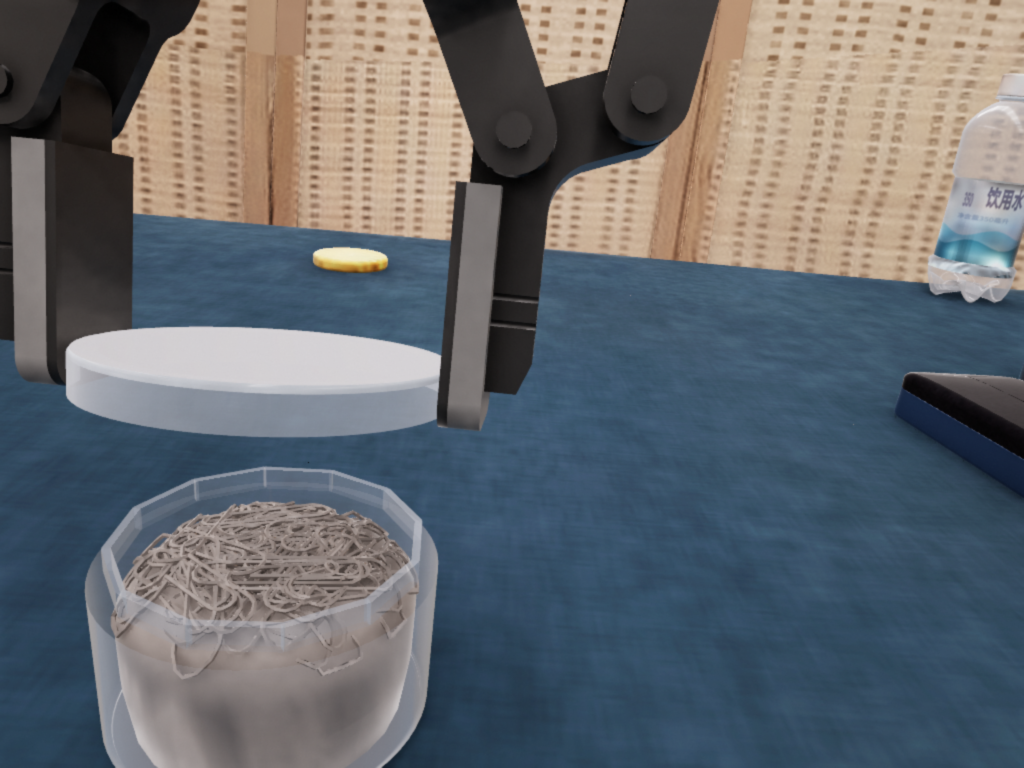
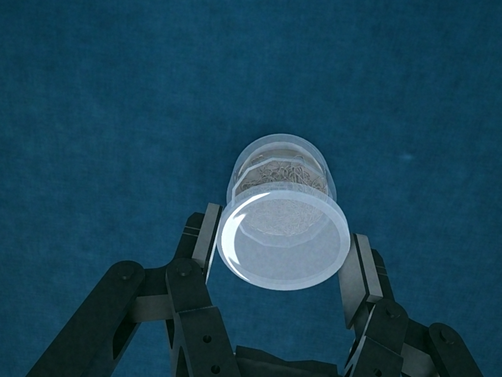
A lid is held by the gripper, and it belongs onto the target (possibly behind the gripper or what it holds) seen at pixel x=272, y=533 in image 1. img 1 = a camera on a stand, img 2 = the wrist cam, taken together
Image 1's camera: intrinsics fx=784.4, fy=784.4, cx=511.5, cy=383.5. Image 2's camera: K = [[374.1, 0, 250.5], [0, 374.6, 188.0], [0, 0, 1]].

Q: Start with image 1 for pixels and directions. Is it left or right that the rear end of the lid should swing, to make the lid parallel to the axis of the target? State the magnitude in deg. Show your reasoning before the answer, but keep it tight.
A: Leading end at [271, 392]
10 mm back along its center line: [274, 332]
If it were straight, that would be at [270, 334]
The difference has a component of 3.1 px right
At about 6.35 px/mm, that's 3.1 / 6.35 = 0.5 mm
Its rear end leans asin(0.5 / 10) = 3° that way, so its leading end points left
Answer: Left, 3°

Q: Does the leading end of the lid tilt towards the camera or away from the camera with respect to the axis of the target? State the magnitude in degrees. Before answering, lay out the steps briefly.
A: If it were straight, the lid would be seen about 69° from end-on
It's seen about 79° from end-on
Its rear end leans 79 - 69 = 10° away from the camera, so its leading end points towards the camera
Answer: Towards, 10°

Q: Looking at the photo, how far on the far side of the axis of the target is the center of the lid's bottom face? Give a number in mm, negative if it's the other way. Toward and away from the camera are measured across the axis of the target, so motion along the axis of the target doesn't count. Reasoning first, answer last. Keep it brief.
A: Image 1: leading end at [271, 392], target at [272, 533]
Image 2: leading end at [282, 235], target at [281, 205]
Let g be the gap along the axis, d the offset away from image 1's camera, and s the offset to the right in image 1
s ≈ 0.1 mm
In image 1 it looks 23.4 mm out along the axis: 0.86 g + 0.51 d = 23.4
In image 2 it looks 14.0 mm out along the axis: 0.46 g + 0.89 d + 0.07 s = 14.0
Solving: g = 25.8 mm, d = 2.4 mm
Answer: 2.4

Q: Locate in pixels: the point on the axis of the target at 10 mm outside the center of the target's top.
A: [271, 482]

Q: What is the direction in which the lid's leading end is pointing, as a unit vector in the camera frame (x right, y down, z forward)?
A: [-0.09, 0.98, 0.17]

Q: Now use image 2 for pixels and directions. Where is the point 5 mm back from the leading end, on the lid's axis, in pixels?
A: [282, 242]

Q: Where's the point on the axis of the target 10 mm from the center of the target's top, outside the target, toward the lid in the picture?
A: [281, 214]

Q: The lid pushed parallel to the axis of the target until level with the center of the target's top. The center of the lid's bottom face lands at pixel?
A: [281, 209]

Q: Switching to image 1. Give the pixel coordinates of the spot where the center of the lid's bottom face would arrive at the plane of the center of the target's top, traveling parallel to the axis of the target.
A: [272, 525]
